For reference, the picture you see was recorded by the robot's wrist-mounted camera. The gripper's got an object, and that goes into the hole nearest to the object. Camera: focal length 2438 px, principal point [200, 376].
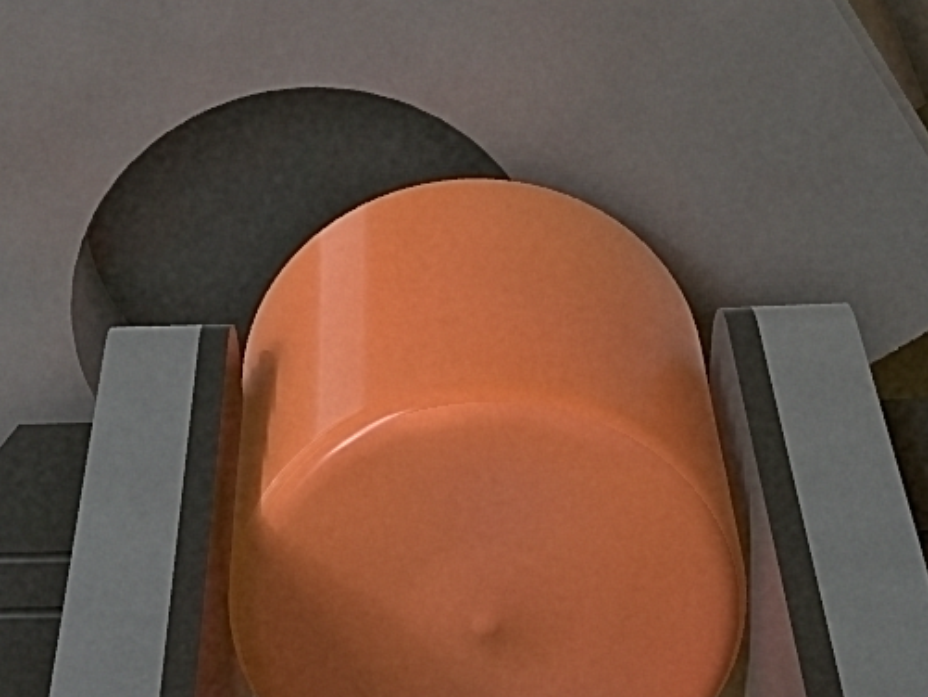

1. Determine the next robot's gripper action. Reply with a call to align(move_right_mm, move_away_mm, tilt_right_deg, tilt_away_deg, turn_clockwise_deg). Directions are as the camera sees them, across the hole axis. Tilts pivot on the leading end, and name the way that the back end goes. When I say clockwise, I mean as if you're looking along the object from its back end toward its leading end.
align(-8.8, -5.7, 3, 0, 0)
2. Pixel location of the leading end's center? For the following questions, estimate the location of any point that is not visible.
[470, 386]
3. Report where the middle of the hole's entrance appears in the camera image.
[310, 312]
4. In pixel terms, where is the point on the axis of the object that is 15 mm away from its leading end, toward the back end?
[479, 520]
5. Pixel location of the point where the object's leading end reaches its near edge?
[447, 178]
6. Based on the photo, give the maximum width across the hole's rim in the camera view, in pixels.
480 px
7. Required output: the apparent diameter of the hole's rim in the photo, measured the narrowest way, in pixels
427 px
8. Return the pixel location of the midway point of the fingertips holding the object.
[479, 521]
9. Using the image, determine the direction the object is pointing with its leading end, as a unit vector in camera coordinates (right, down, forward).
[0.07, -0.48, 0.88]
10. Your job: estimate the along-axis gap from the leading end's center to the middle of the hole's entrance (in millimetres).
1.2 mm
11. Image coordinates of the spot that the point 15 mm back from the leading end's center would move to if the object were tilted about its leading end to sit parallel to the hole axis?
[495, 518]
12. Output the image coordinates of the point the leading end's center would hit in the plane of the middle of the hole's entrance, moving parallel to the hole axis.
[469, 376]
